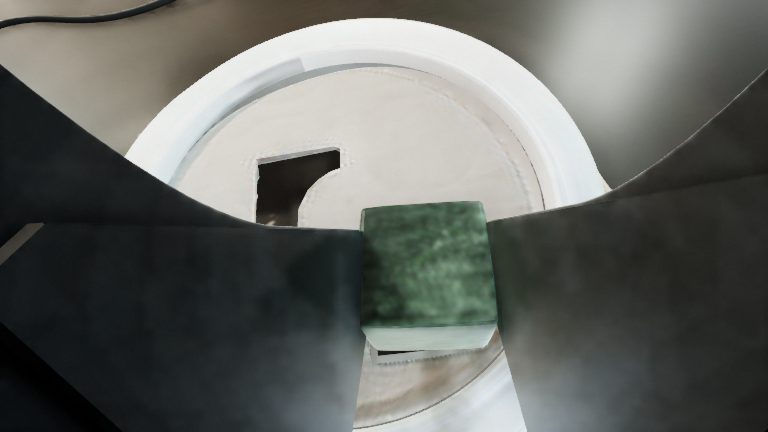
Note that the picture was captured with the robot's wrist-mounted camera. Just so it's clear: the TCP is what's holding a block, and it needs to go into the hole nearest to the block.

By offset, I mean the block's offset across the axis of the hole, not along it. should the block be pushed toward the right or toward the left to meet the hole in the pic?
toward the left
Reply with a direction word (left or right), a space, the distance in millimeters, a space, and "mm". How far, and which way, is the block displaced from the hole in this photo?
right 2.1 mm
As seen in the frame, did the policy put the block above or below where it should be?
Below
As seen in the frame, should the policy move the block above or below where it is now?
Above
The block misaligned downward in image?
Yes
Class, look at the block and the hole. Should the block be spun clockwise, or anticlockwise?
anticlockwise
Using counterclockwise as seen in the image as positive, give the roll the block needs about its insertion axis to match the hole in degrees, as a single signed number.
7.5
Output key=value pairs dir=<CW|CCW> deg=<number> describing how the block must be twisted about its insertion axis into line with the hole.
dir=CCW deg=7.5
